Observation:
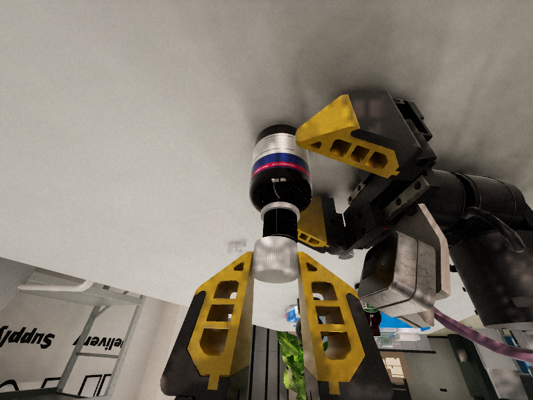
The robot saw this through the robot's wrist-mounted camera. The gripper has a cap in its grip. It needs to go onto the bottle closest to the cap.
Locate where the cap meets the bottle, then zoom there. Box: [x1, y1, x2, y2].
[220, 200, 320, 300]
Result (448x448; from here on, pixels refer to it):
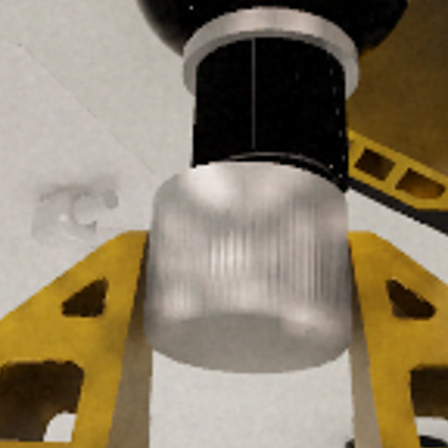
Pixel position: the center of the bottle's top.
(269, 183)
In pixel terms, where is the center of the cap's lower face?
(249, 205)
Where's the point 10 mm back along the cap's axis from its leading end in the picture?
(248, 274)
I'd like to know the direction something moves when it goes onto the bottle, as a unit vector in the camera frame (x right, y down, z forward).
[0.04, -0.81, 0.58]
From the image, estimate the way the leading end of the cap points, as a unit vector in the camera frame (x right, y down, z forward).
[0.04, -0.80, 0.60]
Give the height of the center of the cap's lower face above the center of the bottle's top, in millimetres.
4
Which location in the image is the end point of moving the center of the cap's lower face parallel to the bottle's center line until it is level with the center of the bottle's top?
(250, 176)
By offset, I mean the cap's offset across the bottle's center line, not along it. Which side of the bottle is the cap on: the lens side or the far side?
the lens side
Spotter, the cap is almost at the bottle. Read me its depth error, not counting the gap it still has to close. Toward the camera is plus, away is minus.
+2 mm
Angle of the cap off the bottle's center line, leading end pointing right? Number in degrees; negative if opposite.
0
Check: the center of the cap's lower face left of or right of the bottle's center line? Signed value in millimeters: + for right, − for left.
-3
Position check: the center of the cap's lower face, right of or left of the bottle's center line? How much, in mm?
3 mm left
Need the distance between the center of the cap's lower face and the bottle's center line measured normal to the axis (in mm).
4
